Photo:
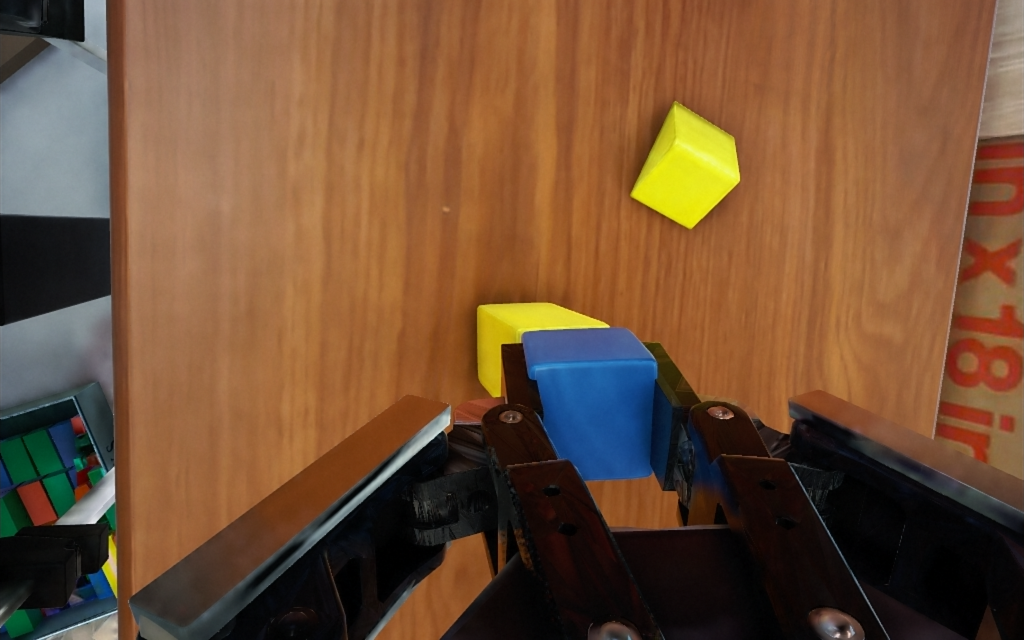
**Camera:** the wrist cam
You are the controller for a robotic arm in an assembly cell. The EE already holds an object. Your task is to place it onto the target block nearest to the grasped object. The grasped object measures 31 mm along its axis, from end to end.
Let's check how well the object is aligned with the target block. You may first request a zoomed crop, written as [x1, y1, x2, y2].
[450, 290, 660, 500]
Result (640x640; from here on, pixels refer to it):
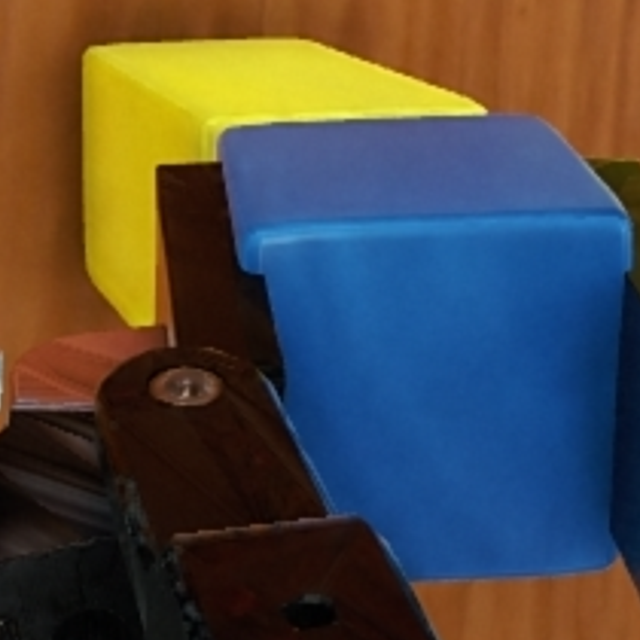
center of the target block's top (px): [353, 263]
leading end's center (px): [377, 273]
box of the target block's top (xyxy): [202, 102, 499, 426]
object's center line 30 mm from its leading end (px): [434, 405]
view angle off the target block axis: 23°
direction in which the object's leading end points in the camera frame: [-0.05, -0.24, 0.97]
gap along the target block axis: 6 mm
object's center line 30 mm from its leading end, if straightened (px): [509, 361]
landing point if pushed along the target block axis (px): [355, 258]
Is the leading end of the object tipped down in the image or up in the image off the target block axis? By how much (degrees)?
up, 6°
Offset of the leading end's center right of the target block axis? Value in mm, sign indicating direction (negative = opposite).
0
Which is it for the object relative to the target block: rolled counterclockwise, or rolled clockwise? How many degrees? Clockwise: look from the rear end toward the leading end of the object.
counterclockwise, 1°
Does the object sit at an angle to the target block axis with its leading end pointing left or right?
right
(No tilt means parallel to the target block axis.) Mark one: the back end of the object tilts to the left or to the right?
left
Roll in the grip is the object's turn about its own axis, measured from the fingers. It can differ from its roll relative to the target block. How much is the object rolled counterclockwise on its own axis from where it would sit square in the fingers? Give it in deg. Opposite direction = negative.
2
